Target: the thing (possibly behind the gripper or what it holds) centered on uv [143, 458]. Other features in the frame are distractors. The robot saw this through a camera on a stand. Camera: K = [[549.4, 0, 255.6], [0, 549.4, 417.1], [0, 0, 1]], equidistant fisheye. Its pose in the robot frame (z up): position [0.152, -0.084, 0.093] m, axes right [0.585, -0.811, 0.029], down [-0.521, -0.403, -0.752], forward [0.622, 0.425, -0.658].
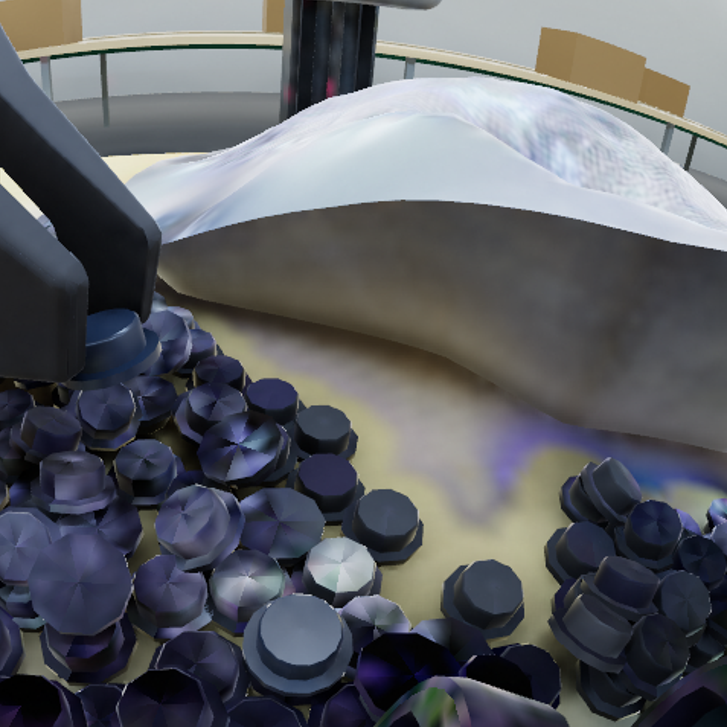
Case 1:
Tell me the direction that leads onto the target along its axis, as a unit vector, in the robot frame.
[0.00, 0.00, -1.00]
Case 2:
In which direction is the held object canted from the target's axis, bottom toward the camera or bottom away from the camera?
toward
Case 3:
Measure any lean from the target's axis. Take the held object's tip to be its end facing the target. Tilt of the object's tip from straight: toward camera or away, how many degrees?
Toward, 9°
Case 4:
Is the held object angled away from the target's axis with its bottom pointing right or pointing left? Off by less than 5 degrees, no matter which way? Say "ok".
right
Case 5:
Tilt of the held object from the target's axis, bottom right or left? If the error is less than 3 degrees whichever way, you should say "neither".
right
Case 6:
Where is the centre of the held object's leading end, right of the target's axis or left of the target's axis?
left
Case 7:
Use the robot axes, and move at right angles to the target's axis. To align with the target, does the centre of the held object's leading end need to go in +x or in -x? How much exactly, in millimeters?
+x, 5.3 mm
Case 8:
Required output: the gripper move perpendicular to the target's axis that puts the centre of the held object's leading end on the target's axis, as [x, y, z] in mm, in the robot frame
[5.3, 2.7, 0.0]
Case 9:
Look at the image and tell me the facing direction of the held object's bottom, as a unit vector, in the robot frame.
[0.02, -0.22, -0.98]
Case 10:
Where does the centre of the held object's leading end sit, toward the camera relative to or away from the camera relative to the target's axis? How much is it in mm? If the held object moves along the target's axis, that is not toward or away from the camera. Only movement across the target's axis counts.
toward, 5.4 mm
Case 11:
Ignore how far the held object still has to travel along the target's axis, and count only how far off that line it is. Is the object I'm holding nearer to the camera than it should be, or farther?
It's nearer than it should be.
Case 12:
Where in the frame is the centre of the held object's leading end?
(110, 361)
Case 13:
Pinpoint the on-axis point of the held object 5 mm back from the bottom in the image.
(98, 325)
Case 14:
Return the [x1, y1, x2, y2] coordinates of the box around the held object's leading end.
[60, 336, 160, 391]
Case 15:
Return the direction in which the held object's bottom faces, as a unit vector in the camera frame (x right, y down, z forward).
[0.16, 0.81, 0.56]
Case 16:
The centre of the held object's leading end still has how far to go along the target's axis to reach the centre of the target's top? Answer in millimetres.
22.6 mm
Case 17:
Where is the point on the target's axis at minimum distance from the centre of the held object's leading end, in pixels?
(126, 335)
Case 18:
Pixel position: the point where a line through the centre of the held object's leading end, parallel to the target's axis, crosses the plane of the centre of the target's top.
(132, 485)
